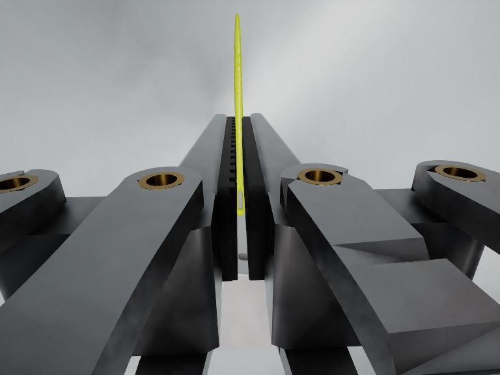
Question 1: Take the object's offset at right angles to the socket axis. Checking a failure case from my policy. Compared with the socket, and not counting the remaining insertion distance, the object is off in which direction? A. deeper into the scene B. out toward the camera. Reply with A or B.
A
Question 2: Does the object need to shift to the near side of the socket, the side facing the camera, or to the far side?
near
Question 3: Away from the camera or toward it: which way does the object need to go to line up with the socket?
toward
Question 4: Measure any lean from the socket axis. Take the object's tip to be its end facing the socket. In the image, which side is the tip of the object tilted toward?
Right
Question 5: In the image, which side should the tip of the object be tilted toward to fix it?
Left
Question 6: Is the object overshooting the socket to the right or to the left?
left
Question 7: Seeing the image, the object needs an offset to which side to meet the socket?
The right
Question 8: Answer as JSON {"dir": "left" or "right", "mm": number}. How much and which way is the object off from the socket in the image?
{"dir": "left", "mm": 6}
